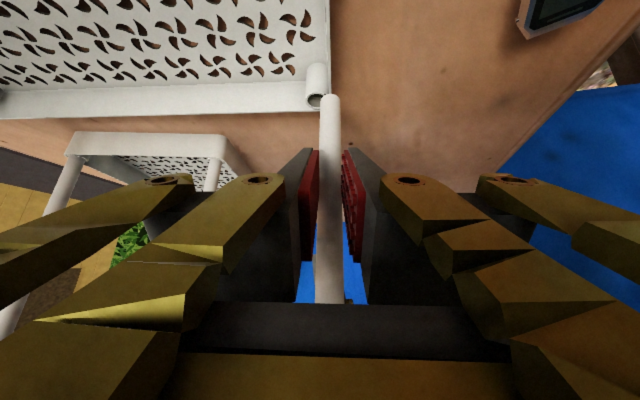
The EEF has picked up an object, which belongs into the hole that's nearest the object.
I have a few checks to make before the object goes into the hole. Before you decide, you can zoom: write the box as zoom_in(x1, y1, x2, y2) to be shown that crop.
zoom_in(280, 40, 410, 170)
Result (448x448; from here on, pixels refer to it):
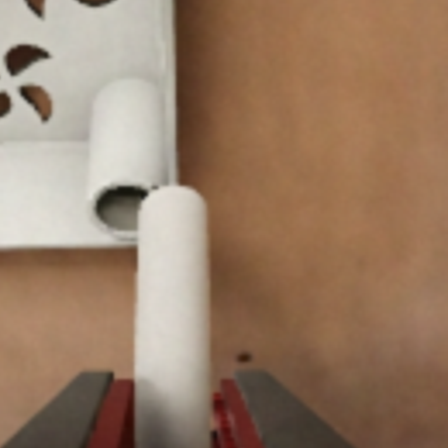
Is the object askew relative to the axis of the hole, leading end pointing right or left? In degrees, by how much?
0°
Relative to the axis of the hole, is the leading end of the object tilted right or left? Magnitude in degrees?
0°
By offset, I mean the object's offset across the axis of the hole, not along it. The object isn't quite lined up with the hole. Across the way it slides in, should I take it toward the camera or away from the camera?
away
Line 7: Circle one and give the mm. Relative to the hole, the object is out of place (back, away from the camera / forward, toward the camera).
Forward, toward the camera, 9.4 mm
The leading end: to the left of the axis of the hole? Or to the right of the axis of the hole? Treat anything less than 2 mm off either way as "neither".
right
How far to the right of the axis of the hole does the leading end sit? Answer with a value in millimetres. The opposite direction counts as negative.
8.4
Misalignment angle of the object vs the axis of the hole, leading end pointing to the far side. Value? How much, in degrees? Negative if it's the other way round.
5
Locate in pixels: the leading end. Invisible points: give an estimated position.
[173, 212]
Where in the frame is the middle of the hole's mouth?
[128, 211]
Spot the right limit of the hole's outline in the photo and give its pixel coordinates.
[160, 212]
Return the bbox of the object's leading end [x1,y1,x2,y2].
[139, 184, 207, 239]
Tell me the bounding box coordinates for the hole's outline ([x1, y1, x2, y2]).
[96, 187, 160, 234]
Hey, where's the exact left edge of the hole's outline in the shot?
[95, 210]
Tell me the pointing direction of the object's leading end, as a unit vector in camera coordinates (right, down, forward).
[0.02, -0.92, 0.39]
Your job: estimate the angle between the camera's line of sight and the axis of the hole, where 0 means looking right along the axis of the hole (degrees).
48°
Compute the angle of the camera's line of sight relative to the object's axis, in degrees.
43°
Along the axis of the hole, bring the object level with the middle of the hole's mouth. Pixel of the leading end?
[173, 174]
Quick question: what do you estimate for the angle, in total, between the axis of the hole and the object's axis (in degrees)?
5°
